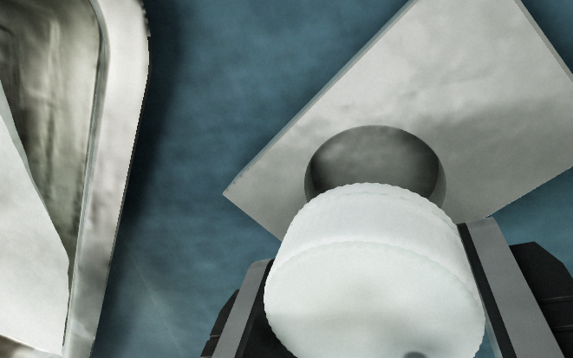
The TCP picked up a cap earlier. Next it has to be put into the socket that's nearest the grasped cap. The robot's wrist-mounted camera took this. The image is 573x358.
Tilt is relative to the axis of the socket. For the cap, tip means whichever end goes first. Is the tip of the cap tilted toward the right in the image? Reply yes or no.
yes
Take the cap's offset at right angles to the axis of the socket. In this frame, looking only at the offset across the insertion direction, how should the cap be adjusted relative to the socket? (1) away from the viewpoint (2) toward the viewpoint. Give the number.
2
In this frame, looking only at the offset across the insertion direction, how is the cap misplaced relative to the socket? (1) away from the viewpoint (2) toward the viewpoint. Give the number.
1
